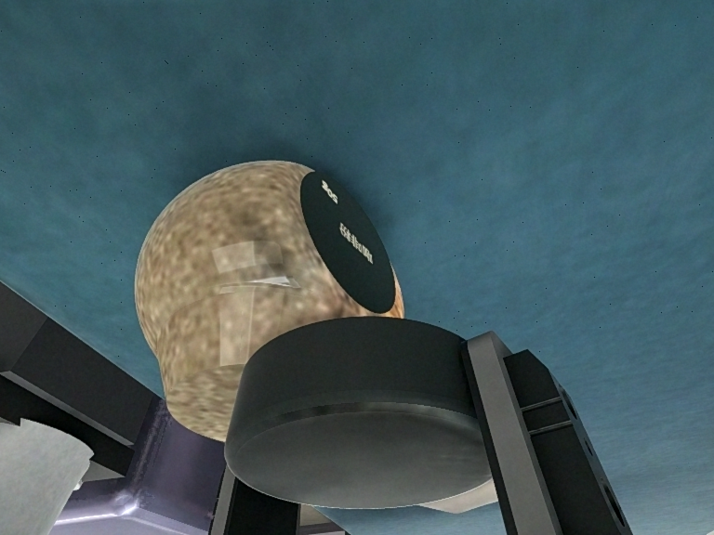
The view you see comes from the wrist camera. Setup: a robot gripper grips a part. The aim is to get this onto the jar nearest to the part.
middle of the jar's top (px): x=263, y=412
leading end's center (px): x=365, y=393
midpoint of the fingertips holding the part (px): x=365, y=403
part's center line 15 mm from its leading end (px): x=367, y=451
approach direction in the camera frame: [-0.04, -0.70, 0.72]
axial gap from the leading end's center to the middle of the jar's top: 0.0022 m
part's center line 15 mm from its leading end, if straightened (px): x=369, y=451
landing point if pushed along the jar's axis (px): x=365, y=385
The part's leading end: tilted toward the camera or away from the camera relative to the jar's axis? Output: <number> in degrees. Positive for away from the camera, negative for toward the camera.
+1
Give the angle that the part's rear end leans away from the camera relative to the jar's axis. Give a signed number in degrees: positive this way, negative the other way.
-1
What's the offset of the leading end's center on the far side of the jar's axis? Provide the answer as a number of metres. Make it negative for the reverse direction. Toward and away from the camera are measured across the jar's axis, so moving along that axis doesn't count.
-0.0172
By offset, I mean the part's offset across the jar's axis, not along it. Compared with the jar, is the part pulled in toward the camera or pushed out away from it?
Pulled in
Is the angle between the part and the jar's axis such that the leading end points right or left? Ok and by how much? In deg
right, 2°
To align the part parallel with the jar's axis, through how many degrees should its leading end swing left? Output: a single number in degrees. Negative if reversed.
+2
